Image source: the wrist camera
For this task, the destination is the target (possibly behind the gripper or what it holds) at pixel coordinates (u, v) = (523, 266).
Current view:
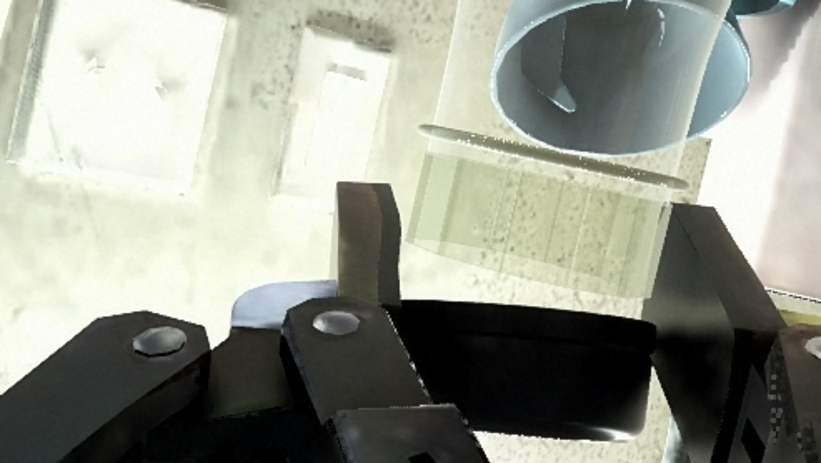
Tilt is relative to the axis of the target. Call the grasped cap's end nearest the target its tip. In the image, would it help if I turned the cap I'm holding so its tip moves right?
Yes
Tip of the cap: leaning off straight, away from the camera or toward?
Away
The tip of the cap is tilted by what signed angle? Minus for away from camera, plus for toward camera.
-10.8°
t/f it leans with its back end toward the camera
true
